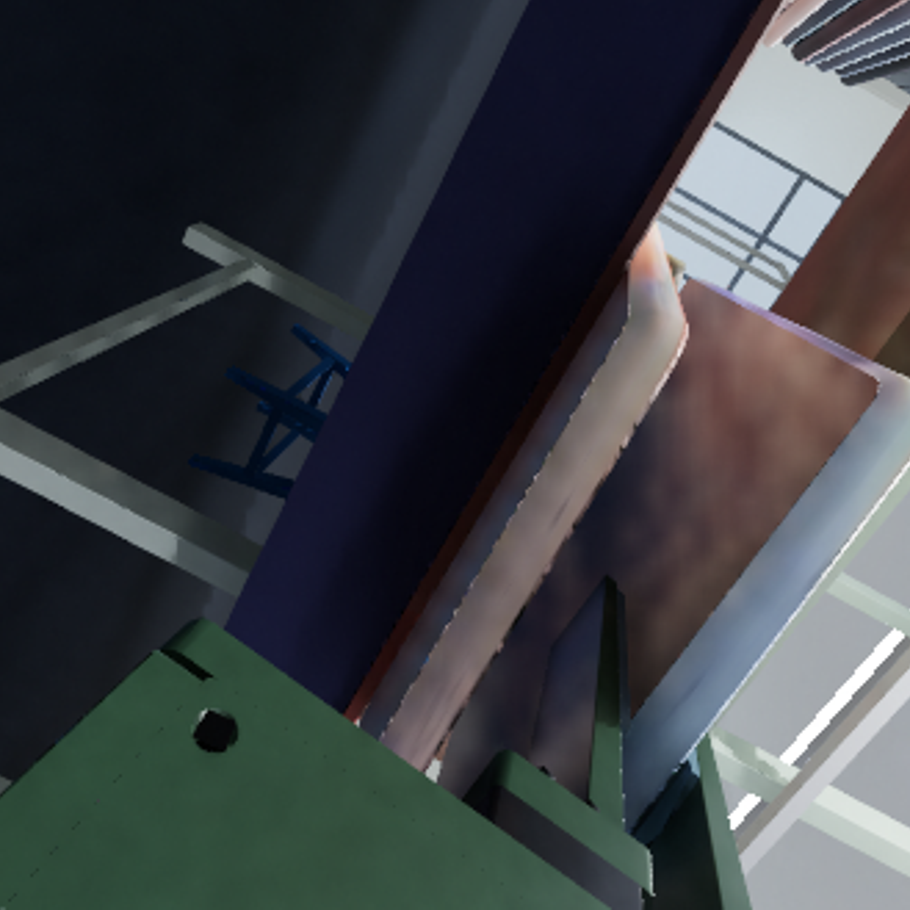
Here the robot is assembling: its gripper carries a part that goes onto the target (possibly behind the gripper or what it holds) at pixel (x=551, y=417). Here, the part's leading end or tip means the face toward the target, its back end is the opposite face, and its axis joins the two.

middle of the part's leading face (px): (605,474)
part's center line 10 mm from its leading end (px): (625,488)
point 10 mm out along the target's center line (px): (572,428)
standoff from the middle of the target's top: 29.8 mm
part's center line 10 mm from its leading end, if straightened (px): (627,486)
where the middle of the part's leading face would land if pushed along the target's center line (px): (542,439)
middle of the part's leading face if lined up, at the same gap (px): (612,451)

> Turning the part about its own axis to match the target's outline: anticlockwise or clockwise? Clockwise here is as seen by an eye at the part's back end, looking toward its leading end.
anticlockwise

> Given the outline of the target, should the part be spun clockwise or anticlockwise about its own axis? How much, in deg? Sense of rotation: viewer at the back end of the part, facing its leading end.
anticlockwise, 8°

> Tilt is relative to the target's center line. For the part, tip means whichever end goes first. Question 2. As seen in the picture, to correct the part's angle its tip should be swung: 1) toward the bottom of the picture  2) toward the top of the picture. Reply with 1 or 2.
1

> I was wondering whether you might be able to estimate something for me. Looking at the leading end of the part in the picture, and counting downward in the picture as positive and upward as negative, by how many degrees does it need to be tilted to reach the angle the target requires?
+7°

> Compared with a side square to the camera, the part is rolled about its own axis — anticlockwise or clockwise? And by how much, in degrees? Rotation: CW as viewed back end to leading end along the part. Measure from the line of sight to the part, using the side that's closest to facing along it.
anticlockwise, 16°
